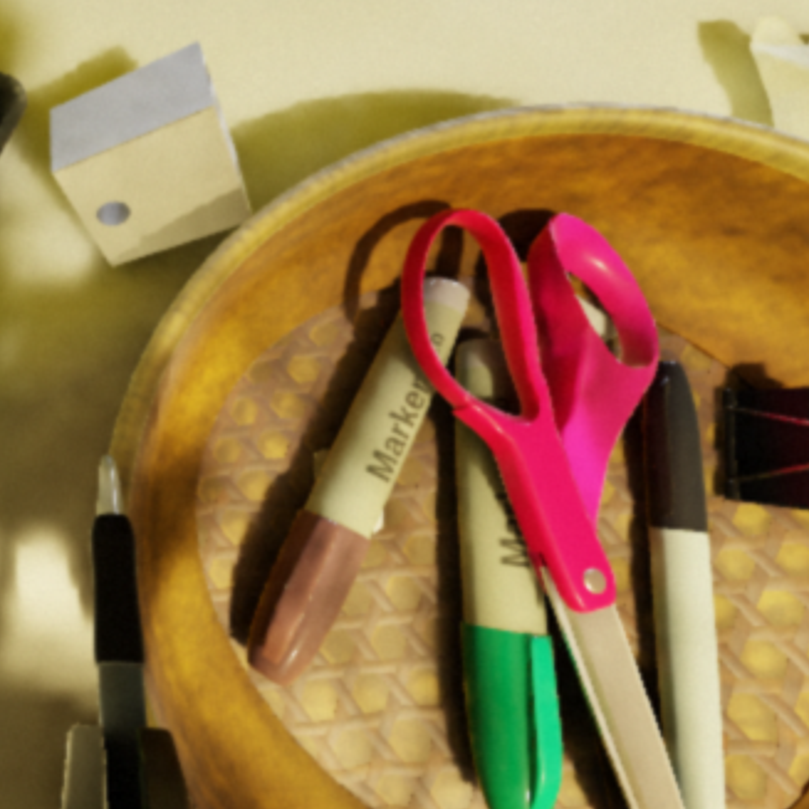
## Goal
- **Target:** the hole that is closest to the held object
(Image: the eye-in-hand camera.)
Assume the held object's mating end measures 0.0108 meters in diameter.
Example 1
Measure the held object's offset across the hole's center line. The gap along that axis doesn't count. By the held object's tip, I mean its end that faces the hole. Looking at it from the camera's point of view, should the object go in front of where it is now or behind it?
behind
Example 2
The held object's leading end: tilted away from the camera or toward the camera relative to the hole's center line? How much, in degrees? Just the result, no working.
toward, 0.8°
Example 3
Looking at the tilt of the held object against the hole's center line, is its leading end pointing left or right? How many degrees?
right, 0.3°
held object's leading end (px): (107, 456)
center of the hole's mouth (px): (113, 213)
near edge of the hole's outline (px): (112, 201)
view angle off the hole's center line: 45.1°
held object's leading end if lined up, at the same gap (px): (135, 468)
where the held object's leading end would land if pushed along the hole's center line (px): (91, 198)
